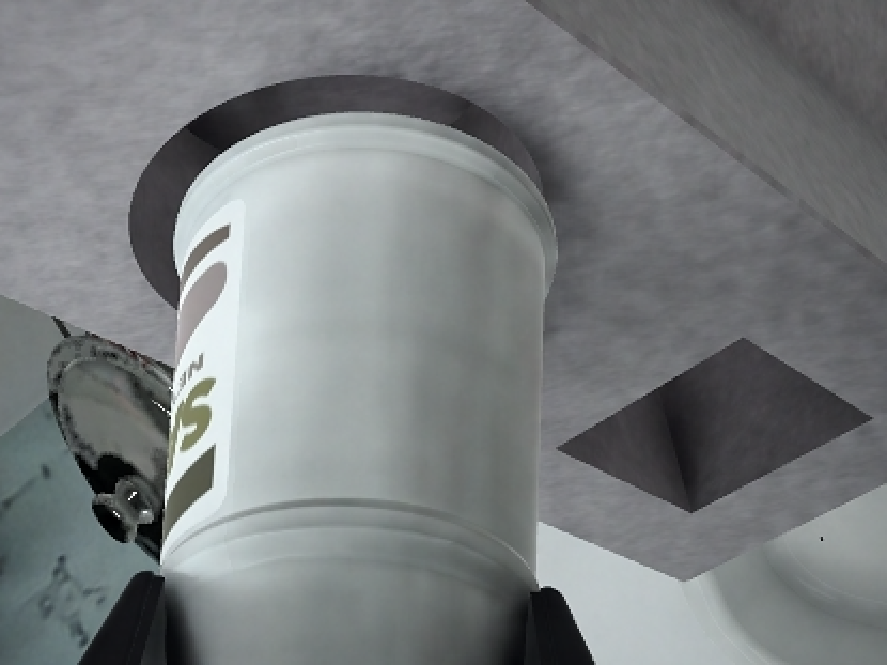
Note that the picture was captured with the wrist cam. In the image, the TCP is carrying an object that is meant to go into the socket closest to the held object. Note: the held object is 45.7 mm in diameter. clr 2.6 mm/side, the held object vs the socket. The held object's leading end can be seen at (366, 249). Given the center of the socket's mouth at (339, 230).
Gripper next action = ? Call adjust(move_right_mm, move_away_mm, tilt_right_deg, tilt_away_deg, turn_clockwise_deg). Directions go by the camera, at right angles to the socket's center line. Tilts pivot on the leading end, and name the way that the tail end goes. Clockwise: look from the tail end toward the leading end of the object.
adjust(-3.1, 0.5, 6, 1, 0)
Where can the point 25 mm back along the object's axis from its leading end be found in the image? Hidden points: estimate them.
(359, 422)
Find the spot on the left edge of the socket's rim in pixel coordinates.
(132, 249)
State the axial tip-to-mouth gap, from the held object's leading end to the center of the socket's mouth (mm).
3.9
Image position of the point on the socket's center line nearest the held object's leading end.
(341, 254)
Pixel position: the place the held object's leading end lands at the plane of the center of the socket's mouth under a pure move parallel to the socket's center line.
(363, 225)
